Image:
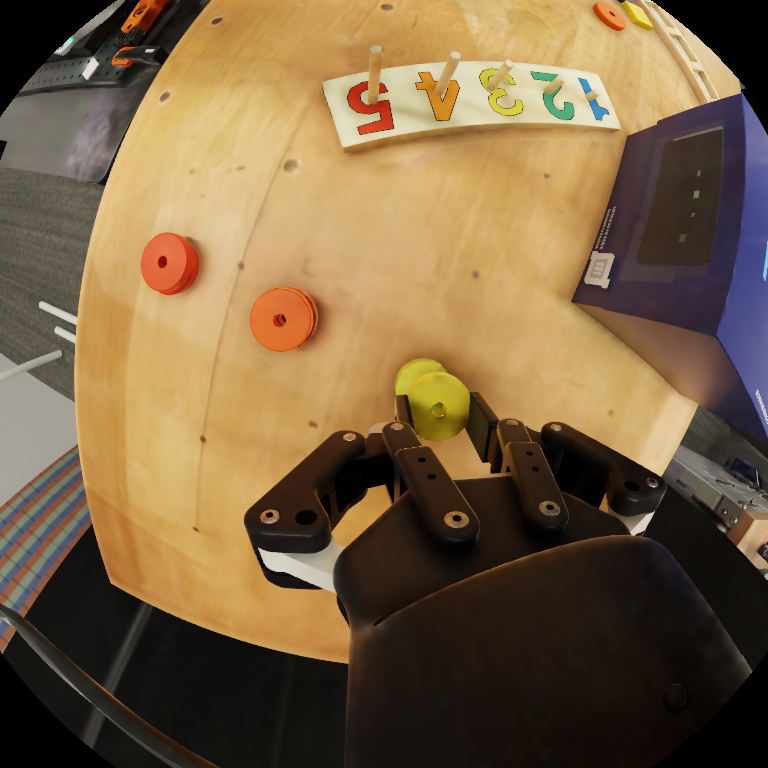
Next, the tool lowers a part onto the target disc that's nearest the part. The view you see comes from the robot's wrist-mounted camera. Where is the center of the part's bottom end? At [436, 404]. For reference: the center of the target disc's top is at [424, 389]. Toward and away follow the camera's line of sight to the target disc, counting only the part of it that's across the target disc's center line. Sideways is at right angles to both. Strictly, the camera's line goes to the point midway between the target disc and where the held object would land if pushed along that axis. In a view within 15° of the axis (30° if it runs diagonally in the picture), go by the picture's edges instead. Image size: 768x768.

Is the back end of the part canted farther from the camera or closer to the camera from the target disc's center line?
closer

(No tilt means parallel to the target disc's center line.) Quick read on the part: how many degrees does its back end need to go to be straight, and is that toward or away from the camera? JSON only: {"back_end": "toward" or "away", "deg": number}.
{"back_end": "away", "deg": 5}

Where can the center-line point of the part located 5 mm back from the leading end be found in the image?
[437, 407]

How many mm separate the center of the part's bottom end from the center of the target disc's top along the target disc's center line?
26.4 mm

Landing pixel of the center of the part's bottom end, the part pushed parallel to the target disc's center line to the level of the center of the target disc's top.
[426, 388]

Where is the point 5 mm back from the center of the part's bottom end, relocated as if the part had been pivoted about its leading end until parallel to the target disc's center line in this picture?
[438, 407]

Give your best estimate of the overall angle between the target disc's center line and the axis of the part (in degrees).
5 deg
